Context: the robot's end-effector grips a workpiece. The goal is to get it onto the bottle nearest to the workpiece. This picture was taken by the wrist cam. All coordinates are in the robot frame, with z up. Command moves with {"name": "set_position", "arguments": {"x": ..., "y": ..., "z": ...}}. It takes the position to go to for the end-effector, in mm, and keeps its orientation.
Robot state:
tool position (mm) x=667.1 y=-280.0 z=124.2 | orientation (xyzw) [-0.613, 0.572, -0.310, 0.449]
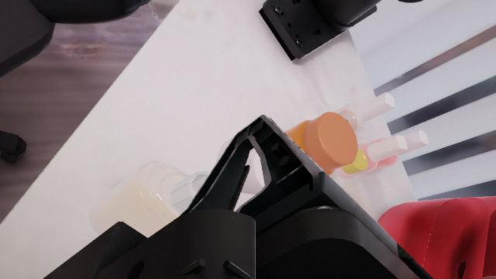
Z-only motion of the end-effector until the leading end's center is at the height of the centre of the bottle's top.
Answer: {"name": "set_position", "arguments": {"x": 667.1, "y": -280.0, "z": 87.8}}

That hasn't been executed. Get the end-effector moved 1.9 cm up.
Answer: {"name": "set_position", "arguments": {"x": 667.1, "y": -280.0, "z": 143.2}}

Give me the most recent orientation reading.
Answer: [-0.613, 0.572, -0.310, 0.449]
